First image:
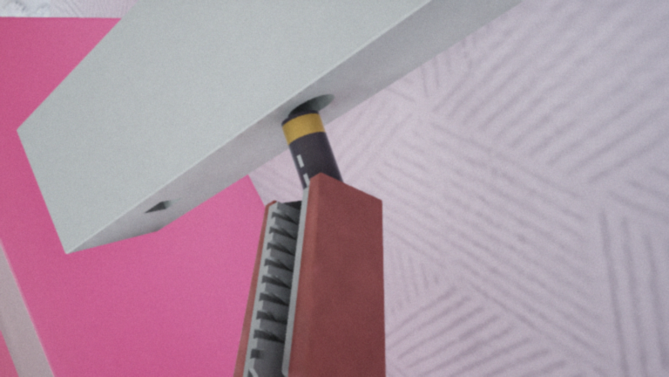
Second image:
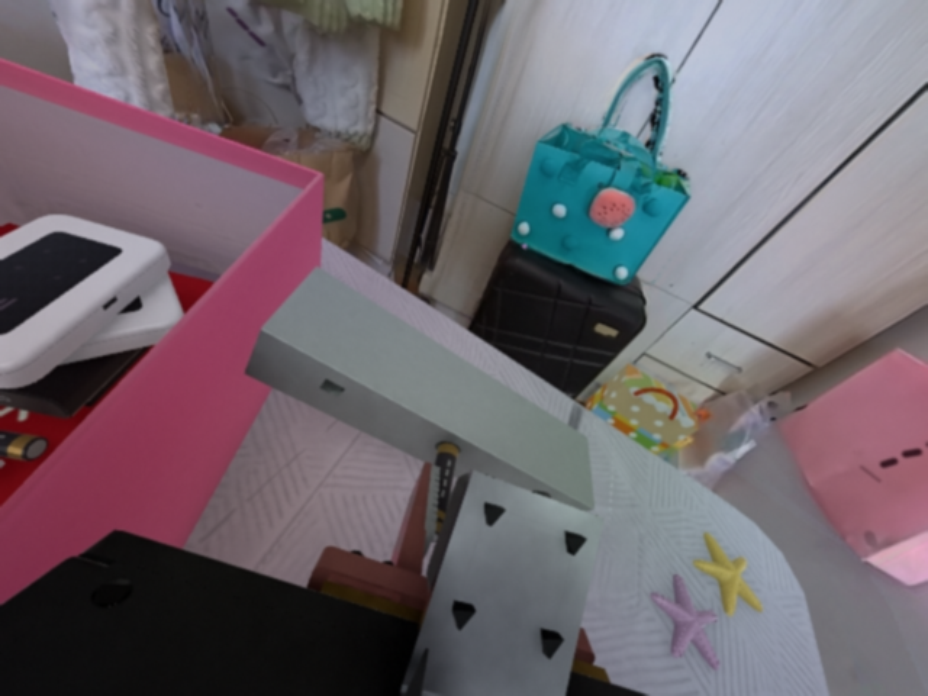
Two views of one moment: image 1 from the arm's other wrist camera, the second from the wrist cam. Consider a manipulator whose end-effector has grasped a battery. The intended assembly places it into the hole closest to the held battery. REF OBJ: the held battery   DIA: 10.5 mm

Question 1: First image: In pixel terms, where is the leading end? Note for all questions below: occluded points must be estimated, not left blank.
(299, 118)

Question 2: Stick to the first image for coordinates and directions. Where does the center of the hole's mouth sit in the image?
(311, 107)

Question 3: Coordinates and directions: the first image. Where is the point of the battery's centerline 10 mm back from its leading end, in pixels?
(312, 153)

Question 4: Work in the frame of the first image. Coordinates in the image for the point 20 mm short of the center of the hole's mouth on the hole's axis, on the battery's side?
(343, 174)

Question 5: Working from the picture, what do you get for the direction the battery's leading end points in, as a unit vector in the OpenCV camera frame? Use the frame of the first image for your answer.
[-0.33, -0.93, 0.16]

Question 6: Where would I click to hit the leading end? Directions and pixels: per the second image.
(448, 447)

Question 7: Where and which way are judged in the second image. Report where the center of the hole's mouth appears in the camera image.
(447, 448)

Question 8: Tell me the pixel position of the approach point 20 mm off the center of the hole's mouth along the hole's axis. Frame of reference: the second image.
(439, 485)

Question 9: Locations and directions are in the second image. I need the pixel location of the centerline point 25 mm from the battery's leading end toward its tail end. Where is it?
(438, 494)

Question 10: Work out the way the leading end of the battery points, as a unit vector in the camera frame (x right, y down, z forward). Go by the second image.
[0.15, -0.61, 0.78]

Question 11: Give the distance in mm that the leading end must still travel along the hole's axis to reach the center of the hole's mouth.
2.2 mm

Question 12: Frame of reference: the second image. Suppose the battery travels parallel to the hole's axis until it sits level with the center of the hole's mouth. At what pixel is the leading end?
(449, 443)

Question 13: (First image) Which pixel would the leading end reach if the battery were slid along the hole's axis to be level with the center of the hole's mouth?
(296, 110)

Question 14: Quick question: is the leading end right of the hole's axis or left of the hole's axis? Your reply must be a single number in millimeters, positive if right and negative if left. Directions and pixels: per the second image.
0.4

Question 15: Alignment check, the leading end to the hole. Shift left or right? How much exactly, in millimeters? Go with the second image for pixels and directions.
Left, 0.4 mm

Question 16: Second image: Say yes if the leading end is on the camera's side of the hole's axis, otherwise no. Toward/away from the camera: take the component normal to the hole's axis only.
Yes

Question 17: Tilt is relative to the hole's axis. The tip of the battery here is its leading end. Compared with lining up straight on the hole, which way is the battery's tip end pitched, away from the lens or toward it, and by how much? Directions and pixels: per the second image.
Away from the lens, 7°

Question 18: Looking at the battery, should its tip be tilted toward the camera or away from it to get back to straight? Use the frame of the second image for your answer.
toward
